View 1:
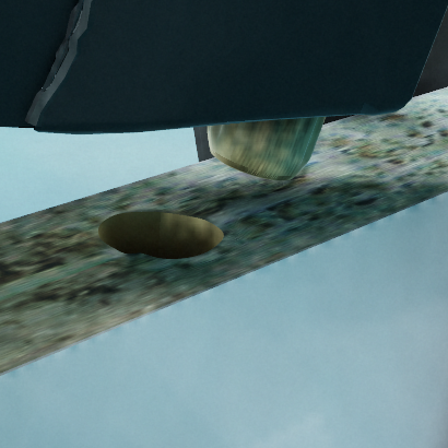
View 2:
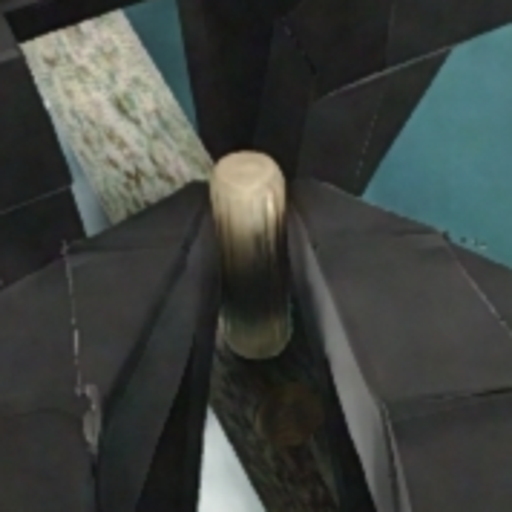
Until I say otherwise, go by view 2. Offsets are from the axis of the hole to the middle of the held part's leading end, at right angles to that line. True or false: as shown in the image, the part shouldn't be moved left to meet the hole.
True
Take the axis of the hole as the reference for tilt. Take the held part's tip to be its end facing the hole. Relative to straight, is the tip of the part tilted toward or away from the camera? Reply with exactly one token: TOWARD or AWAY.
TOWARD
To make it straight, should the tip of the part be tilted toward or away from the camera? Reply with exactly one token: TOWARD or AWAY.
AWAY
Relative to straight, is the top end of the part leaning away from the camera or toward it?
It leans 14 degrees away from the camera.
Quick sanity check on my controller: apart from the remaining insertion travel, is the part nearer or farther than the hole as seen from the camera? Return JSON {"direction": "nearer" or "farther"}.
{"direction": "farther"}
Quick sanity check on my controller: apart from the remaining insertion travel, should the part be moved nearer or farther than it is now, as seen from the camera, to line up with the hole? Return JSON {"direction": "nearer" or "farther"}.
{"direction": "nearer"}
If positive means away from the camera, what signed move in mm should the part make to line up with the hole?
-7.9 mm
